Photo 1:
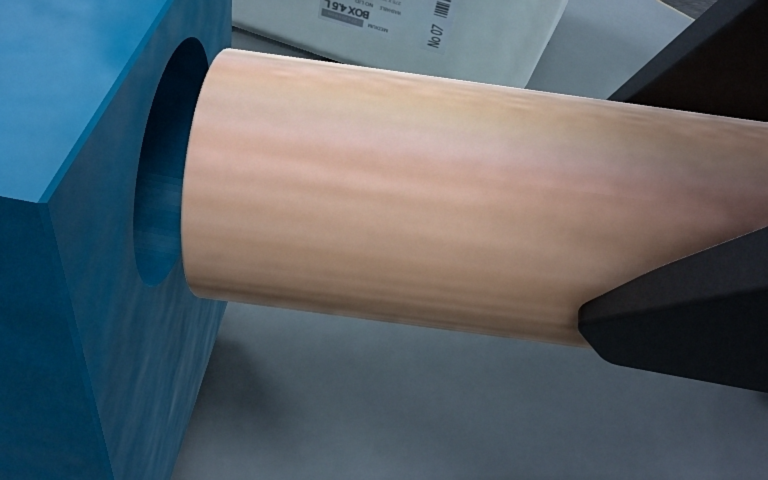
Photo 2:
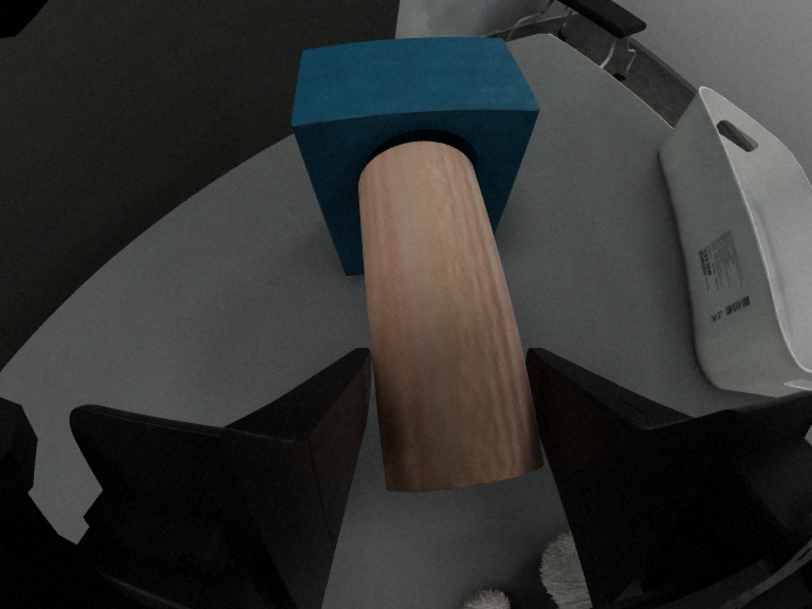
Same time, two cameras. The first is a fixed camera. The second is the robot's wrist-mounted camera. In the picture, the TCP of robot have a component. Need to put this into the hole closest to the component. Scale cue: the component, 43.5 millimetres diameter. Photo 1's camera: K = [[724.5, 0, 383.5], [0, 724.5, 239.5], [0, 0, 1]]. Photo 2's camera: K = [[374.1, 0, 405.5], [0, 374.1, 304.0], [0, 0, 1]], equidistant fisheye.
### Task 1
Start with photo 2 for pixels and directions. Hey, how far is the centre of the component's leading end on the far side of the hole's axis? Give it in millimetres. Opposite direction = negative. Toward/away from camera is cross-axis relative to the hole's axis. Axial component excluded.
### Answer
-2

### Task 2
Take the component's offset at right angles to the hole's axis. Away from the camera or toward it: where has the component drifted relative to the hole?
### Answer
Toward it

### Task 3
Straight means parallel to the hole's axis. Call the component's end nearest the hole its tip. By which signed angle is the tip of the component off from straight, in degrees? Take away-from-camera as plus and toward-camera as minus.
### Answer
+3°

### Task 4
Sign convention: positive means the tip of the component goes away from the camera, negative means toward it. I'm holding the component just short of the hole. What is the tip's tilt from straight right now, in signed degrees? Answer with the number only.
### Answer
3

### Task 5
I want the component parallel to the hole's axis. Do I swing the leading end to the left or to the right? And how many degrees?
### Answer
1° right

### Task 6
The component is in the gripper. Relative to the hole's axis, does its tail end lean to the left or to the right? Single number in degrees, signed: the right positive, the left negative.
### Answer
1
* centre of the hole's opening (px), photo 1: (177, 164)
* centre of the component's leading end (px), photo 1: (216, 174)
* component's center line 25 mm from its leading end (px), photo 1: (357, 193)
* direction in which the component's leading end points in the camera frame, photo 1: [-0.99, -0.13, -0.02]
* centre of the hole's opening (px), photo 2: (422, 171)
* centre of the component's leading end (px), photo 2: (416, 183)
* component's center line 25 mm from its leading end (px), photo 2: (427, 238)
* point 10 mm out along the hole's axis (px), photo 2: (425, 190)
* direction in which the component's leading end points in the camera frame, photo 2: [-0.12, -0.91, 0.40]
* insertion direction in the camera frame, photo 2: [-0.10, -0.93, 0.34]
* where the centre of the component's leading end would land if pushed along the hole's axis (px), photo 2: (414, 168)
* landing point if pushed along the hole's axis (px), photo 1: (171, 166)

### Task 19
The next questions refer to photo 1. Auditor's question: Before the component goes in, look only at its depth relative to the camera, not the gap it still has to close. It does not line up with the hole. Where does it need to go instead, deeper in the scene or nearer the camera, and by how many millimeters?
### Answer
Deeper in the scene, 4 mm

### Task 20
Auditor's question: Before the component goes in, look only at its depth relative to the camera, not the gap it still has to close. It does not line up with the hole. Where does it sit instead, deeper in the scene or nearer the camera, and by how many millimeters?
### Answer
Nearer the camera, 4 mm

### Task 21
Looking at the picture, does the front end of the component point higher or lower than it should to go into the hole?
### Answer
lower

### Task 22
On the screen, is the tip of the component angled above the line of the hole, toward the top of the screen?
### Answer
No
